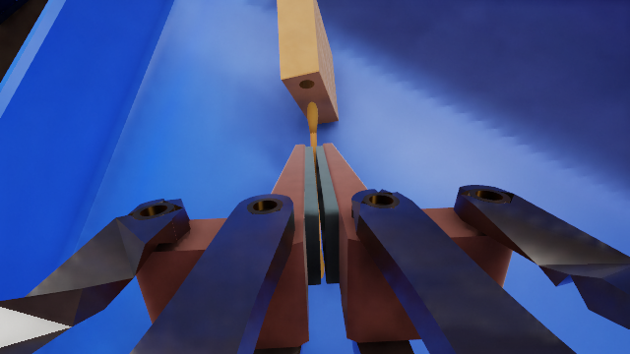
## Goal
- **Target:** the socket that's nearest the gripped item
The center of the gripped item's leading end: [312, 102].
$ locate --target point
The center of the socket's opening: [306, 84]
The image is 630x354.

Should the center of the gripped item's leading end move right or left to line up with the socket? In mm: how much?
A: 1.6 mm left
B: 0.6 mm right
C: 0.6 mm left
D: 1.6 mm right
A
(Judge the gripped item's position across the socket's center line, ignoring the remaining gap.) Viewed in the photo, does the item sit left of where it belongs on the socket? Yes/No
No
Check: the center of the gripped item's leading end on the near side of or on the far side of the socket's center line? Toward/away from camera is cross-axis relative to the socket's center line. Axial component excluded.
far side
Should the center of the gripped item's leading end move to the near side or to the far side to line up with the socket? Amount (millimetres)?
8.6 mm to the near side
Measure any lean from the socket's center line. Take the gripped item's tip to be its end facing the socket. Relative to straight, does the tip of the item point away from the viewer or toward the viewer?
toward
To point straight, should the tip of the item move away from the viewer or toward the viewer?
away
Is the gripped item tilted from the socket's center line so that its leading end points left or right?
right
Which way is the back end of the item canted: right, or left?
It's canted left.
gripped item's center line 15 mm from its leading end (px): [313, 136]
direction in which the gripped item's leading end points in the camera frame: [-0.04, -1.00, -0.04]
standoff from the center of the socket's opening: 3.2 mm
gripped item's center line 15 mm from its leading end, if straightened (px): [314, 134]
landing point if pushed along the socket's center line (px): [311, 95]
